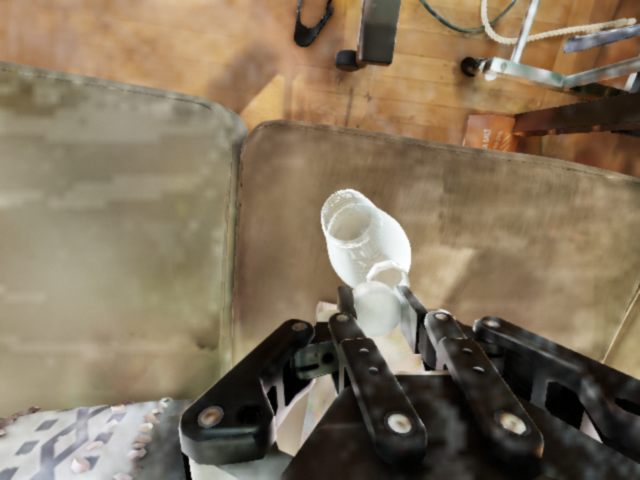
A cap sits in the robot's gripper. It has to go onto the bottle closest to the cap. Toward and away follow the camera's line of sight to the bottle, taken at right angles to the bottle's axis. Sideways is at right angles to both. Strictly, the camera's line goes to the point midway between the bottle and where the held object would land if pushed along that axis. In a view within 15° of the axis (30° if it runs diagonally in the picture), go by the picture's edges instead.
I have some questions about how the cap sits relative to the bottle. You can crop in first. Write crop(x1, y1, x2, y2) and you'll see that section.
crop(300, 240, 440, 380)
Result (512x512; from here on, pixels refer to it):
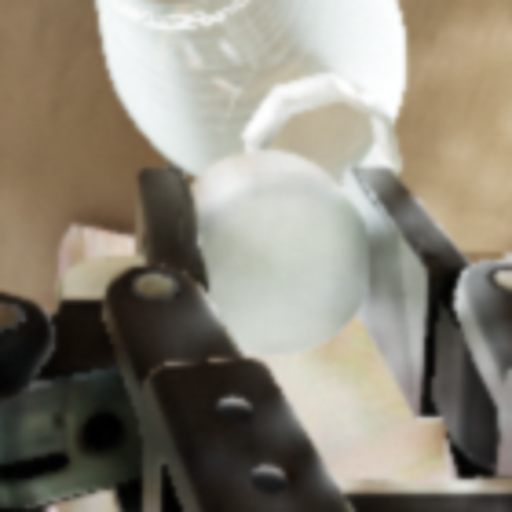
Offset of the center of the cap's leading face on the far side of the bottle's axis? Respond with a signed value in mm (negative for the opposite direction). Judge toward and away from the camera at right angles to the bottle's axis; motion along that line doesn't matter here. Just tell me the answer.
4.4
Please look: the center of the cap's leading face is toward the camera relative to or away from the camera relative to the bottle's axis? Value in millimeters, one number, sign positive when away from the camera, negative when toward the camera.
4.4
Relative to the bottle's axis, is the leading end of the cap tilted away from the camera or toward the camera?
Away
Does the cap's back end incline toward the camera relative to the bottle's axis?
Yes
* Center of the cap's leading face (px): (262, 238)
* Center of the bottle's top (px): (328, 162)
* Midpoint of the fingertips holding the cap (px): (259, 222)
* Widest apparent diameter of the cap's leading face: 185 px
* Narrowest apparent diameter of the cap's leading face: 174 px
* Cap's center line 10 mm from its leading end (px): (275, 263)
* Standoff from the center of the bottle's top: 5.0 mm
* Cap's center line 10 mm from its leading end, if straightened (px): (276, 273)
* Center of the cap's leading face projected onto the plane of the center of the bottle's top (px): (255, 222)
